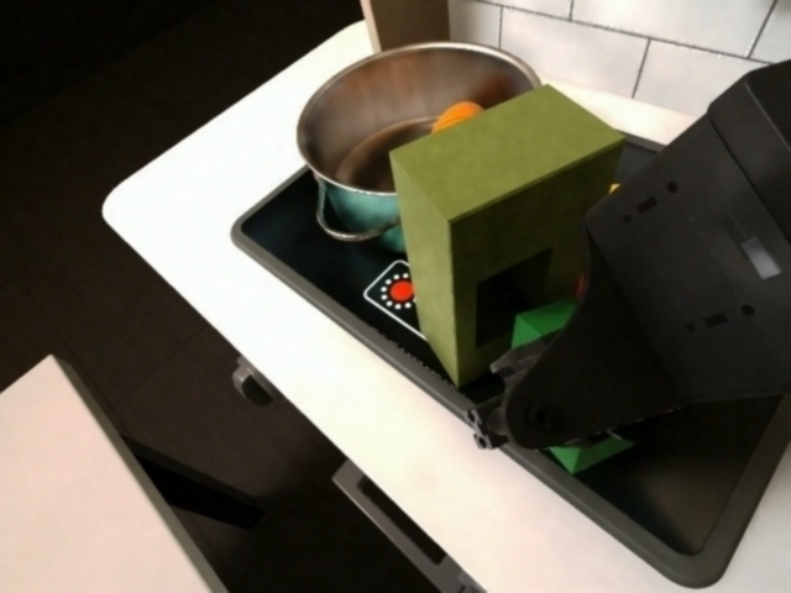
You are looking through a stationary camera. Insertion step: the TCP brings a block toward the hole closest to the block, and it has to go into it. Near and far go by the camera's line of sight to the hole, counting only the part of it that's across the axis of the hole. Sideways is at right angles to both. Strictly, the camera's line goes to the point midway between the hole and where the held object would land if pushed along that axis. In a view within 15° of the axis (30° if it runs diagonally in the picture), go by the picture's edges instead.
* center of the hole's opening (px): (511, 302)
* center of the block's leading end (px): (538, 348)
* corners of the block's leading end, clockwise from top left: (515, 314), (577, 294), (558, 376), (503, 397)
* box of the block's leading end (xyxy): [503, 294, 577, 397]
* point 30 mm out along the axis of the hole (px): (568, 371)
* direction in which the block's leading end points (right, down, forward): [-0.41, -0.50, 0.76]
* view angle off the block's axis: 56.7°
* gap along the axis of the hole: 12.1 mm
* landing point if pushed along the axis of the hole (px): (518, 323)
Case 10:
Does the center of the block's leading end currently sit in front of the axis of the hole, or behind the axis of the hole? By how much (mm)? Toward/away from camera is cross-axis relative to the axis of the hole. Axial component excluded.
18.8 mm behind
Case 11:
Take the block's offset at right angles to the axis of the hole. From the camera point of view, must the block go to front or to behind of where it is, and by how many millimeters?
To front, 18.8 mm
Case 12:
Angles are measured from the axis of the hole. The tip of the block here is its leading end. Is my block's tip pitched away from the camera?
Yes.
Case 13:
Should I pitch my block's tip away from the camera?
No.
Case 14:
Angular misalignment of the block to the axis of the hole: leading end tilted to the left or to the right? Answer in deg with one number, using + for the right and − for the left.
-7.4
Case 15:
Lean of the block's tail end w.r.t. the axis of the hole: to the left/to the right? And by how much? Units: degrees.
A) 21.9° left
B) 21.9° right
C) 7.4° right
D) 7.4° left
C
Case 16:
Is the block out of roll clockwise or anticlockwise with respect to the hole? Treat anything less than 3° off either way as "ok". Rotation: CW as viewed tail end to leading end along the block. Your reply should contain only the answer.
clockwise
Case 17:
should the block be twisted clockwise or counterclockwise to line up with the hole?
counterclockwise
